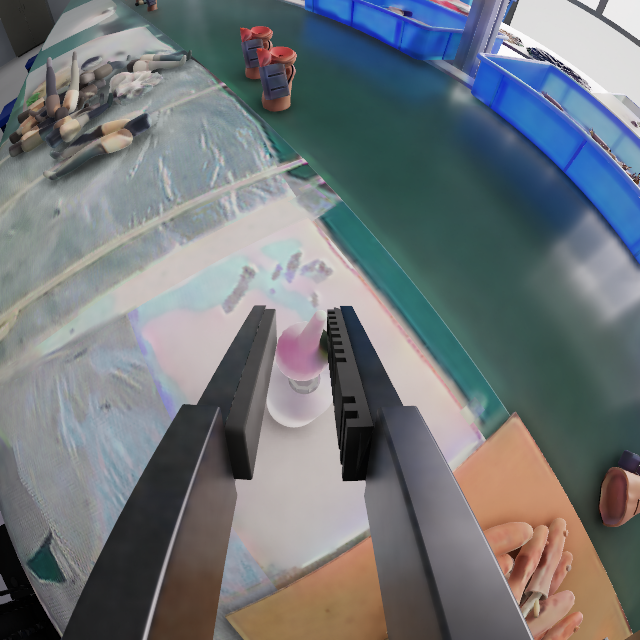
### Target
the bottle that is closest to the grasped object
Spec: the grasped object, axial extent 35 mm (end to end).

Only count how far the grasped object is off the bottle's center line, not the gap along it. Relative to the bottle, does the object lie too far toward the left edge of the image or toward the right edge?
It lies too far toward the left edge.
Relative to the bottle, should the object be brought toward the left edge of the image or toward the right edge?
It should be brought toward the right edge.
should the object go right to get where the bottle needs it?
yes
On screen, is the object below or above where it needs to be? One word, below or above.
below
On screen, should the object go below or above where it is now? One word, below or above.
above
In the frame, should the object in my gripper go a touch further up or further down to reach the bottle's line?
up
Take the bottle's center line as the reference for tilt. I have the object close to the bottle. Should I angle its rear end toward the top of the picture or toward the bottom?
Top
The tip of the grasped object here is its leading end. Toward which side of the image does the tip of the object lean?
Left
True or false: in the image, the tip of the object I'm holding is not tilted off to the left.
False
